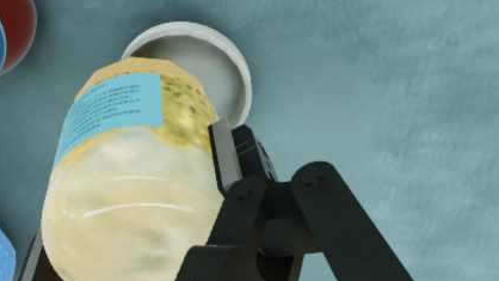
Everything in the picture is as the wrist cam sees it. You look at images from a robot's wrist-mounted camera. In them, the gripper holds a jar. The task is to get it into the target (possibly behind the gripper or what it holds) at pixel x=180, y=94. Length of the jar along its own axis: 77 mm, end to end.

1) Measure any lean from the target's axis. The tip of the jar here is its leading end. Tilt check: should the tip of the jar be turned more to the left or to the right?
right
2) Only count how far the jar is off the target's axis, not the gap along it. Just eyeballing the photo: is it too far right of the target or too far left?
It's too far left.
